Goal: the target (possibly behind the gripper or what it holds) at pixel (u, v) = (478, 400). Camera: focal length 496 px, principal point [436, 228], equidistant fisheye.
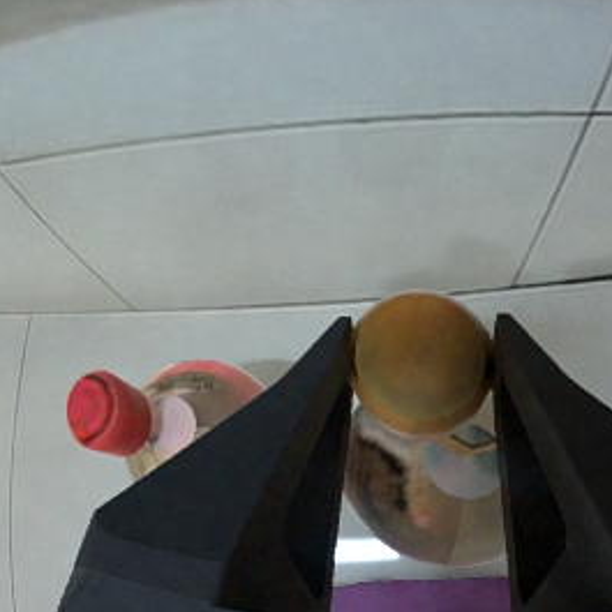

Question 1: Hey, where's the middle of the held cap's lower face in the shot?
[423, 381]
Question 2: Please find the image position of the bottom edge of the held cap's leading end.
[422, 442]
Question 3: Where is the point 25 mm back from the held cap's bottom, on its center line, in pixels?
[427, 360]
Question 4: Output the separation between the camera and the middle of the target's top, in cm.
14.1 cm
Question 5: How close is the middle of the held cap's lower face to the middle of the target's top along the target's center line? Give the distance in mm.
Unclear from nearly end-on: roughly 1 to 16 mm. A side view would help.
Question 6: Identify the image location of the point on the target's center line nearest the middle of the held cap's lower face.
[480, 397]
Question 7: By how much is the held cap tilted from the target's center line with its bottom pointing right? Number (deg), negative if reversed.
0
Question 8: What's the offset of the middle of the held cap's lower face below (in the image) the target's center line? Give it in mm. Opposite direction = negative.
-4.4
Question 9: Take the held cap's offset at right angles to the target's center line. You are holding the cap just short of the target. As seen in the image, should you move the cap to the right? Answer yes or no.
Yes
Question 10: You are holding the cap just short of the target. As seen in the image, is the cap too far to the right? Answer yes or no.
No
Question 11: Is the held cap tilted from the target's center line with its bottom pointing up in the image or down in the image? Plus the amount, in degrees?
Up, 3 deg
